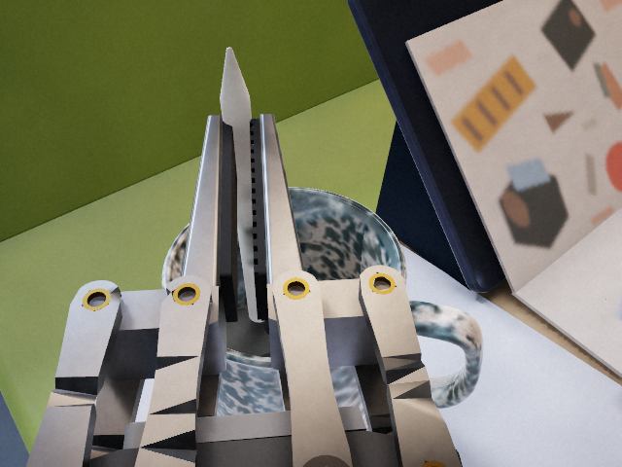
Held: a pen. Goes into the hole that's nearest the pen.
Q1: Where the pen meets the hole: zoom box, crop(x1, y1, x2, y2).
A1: crop(210, 280, 320, 390)
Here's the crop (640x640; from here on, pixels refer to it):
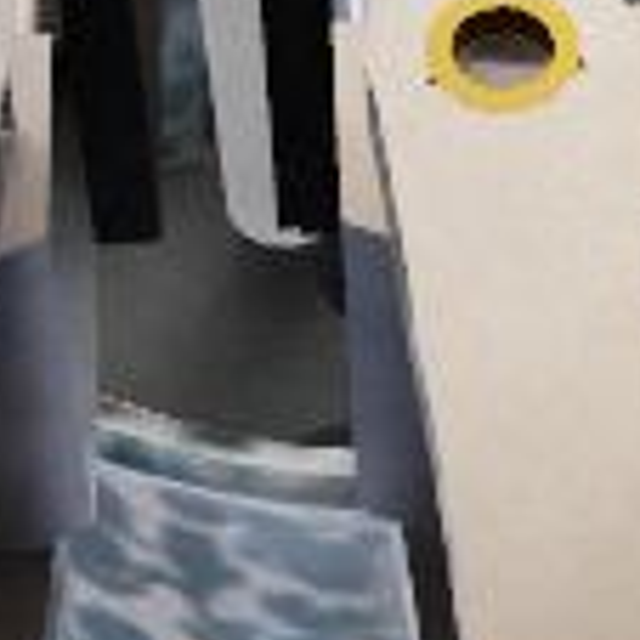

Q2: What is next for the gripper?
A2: Swing the pen's upper end 4° further from the camera, pivoting on its leading end. Move the pen 8 mm to the right and 4 mm nearer to the camera. Then guide it straight in.
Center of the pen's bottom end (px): (288, 211)
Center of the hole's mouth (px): (402, 261)
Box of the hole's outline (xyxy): [314, 191, 490, 333]
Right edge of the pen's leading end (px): (343, 205)
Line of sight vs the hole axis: 38°
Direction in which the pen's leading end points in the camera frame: [0.00, 0.69, 0.73]
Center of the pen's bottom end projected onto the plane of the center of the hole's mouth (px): (290, 227)
